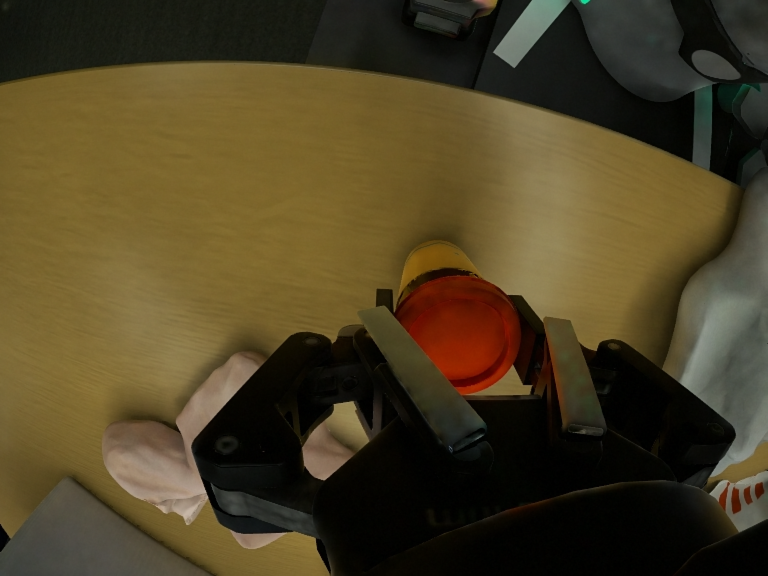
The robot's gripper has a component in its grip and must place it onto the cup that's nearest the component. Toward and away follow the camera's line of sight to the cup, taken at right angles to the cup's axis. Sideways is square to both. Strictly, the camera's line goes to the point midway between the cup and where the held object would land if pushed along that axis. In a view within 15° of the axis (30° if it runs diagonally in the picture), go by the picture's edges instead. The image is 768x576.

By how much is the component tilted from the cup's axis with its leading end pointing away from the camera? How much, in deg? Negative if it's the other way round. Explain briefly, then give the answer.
If it were straight, the component would be seen about 29° from end-on
It's seen about 34° from end-on
Its rear end leans 34 - 29 = 5° away from the camera, so its leading end points toward the camera
=> -5
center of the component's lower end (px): (455, 336)
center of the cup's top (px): (448, 315)
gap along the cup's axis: 19.1 mm
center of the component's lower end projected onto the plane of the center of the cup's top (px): (447, 316)
